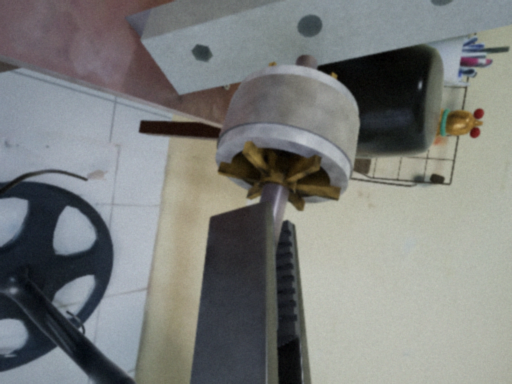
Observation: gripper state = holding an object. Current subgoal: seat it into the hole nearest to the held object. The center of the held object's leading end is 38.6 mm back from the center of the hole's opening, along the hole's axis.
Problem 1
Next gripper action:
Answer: Tilt the object's tail end 11 degrees to the right and 4 degrees toward the viewer, pivoting on its leading end. Shift the object 1.7 mm to the right and 8.9 mm away from the viewer. Then slide it straight in.
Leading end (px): [306, 63]
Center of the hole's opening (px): [309, 26]
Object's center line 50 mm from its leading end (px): [283, 159]
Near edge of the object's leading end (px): [306, 54]
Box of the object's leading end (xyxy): [295, 54, 317, 71]
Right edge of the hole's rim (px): [322, 25]
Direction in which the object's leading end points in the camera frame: [0.24, -0.89, 0.38]
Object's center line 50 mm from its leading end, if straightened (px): [307, 156]
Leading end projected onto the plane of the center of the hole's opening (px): [306, 10]
